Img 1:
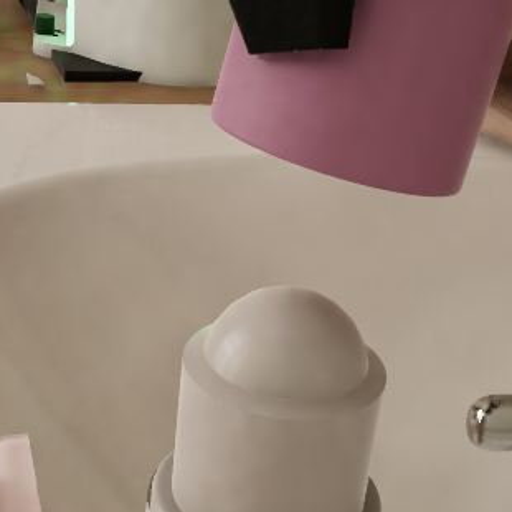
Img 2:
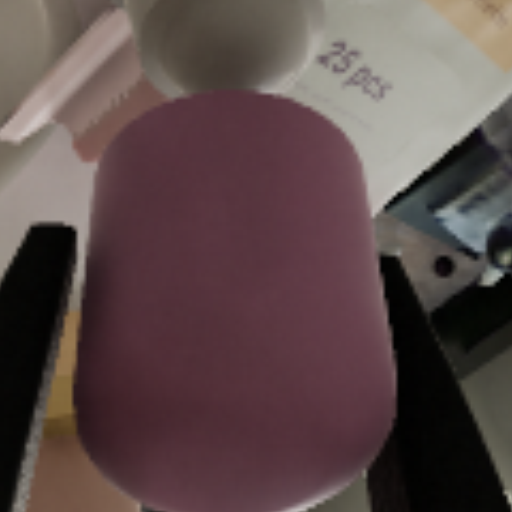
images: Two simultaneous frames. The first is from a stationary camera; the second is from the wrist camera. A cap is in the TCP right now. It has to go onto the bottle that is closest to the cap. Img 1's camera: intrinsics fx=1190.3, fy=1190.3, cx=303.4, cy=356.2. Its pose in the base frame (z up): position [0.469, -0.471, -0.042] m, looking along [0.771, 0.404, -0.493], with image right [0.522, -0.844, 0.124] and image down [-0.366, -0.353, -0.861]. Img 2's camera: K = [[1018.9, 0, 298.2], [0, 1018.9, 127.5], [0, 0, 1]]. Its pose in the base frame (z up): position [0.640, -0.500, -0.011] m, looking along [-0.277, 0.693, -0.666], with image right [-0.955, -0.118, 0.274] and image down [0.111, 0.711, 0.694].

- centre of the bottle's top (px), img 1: (294, 295)
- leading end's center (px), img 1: (335, 151)
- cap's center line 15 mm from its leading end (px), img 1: (367, 46)
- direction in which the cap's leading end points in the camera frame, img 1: [-0.28, 0.90, 0.34]
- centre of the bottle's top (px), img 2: (251, 85)
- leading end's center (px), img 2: (230, 193)
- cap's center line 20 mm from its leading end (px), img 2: (234, 309)
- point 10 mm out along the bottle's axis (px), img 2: (268, 132)
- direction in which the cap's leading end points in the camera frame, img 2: [-0.07, -0.66, 0.75]
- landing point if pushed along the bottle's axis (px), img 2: (200, 95)
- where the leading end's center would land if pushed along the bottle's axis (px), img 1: (317, 276)

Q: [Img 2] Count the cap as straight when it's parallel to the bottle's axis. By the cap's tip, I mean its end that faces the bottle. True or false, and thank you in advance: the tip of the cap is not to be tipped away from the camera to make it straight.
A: True

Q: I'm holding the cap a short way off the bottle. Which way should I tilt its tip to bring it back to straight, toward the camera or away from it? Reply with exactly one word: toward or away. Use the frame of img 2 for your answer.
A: toward

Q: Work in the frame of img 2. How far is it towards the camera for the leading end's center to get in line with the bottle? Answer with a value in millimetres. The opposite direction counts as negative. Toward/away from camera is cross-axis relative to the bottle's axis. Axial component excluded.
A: -1

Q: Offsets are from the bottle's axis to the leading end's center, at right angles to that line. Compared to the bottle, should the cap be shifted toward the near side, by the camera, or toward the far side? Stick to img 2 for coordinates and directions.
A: Toward the far side, 1 mm.

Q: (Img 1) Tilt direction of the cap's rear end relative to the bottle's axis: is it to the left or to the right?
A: right
